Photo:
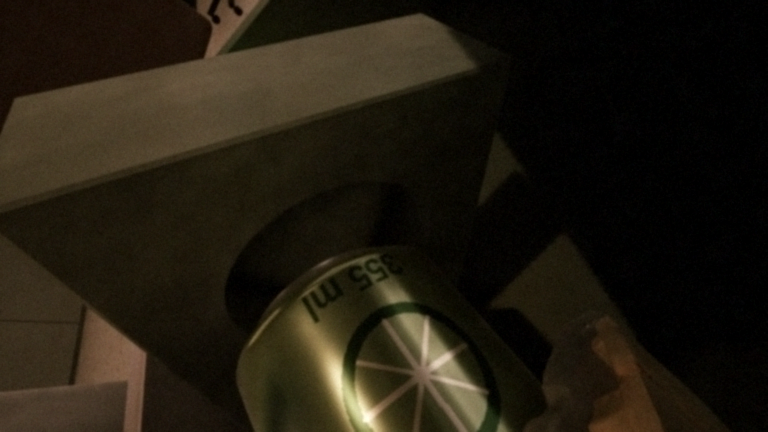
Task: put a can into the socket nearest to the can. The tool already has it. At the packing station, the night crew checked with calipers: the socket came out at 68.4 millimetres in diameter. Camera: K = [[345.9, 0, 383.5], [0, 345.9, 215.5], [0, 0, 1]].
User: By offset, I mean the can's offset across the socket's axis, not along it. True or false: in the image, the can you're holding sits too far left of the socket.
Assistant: True

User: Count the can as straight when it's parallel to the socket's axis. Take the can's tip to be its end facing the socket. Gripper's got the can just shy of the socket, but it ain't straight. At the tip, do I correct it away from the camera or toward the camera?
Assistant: Away

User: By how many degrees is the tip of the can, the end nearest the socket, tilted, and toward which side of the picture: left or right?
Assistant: 4° to the left

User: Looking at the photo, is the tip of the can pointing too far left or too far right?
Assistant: It's pointing too far left.

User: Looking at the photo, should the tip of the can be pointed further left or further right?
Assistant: It should be pointed further right.

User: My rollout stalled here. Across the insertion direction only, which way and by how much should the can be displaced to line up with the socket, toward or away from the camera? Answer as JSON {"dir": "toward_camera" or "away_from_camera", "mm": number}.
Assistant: {"dir": "toward_camera", "mm": 5.6}
